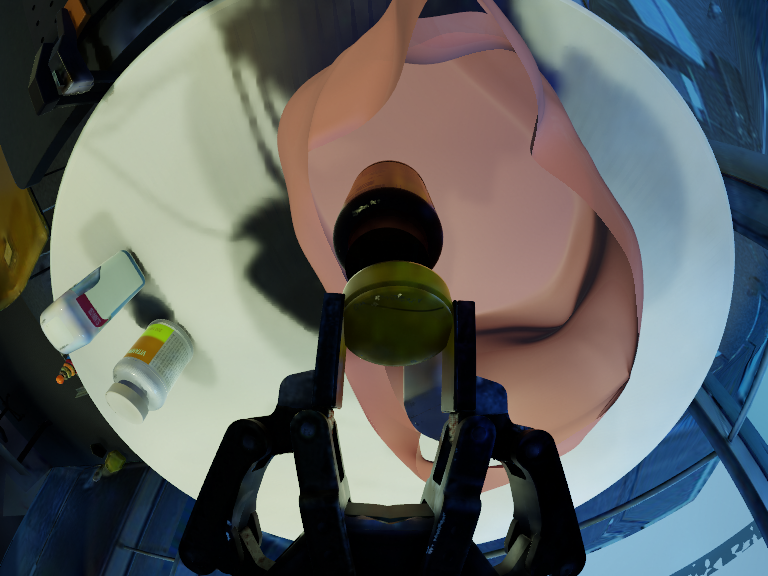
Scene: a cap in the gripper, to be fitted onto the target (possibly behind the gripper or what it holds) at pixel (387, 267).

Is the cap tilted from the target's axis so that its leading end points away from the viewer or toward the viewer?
Toward
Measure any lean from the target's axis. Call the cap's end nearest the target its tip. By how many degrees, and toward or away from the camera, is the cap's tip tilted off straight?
11.6 degrees, toward the camera.
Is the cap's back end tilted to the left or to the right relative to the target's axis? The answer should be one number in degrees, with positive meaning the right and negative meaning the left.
+0.2
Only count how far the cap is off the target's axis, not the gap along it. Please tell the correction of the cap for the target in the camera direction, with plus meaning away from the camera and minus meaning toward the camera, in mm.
-11.1 mm
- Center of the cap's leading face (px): [396, 304]
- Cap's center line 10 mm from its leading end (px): [396, 324]
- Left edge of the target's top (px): [344, 267]
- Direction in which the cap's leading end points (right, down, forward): [0.01, -0.66, 0.75]
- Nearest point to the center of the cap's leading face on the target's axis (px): [387, 277]
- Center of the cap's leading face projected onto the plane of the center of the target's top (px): [396, 293]
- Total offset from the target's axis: 11.6 mm
